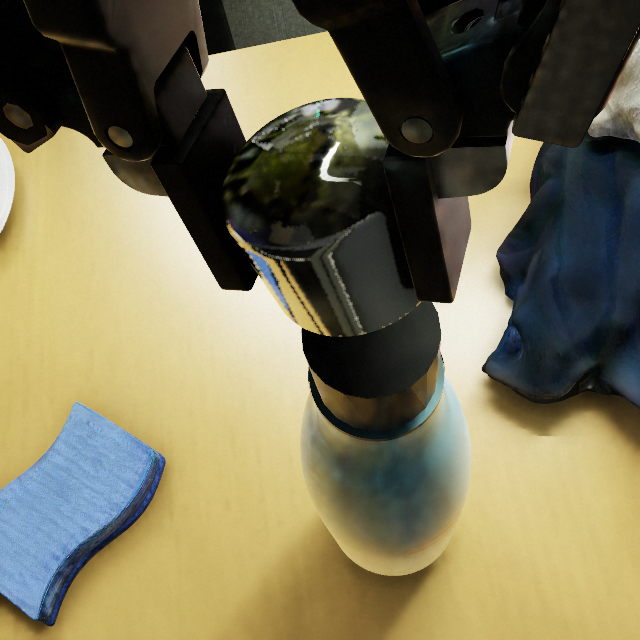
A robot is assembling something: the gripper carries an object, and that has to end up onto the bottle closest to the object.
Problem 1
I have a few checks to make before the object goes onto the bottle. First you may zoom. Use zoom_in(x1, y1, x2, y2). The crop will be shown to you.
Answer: zoom_in(200, 60, 590, 450)
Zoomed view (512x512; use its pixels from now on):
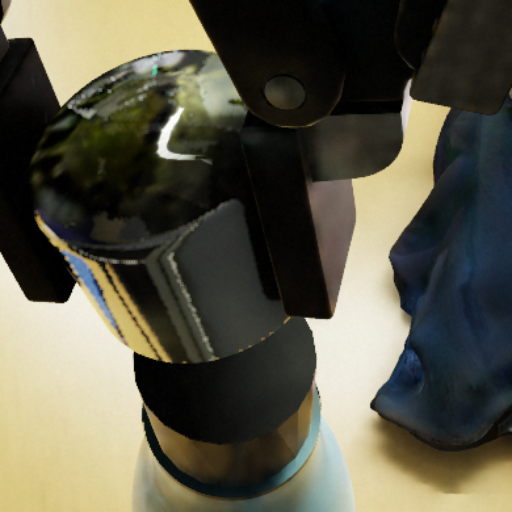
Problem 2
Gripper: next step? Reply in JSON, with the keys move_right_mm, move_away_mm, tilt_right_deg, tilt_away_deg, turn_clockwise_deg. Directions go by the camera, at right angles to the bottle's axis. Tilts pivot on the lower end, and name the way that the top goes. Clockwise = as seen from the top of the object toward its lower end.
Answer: {"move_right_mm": 1.2, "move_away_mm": -7.9, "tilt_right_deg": 12, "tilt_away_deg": -9, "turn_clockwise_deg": 0}
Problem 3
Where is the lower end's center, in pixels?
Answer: [205, 263]
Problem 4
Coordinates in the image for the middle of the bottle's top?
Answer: [223, 356]
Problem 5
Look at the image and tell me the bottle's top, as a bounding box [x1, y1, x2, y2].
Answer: [133, 275, 316, 443]
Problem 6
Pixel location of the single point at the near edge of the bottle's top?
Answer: [235, 444]
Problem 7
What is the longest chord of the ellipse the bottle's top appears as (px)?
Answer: 184 px
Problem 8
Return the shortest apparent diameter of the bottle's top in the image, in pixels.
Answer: 167 px
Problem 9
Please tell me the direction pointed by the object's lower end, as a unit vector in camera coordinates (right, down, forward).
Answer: [0.32, 0.51, 0.80]
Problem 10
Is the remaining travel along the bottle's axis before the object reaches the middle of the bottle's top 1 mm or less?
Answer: No
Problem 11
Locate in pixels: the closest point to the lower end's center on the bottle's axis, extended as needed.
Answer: [217, 304]
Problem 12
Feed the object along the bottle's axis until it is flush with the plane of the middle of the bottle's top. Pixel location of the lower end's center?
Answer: [212, 318]
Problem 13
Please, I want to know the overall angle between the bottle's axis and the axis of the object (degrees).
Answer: 15°
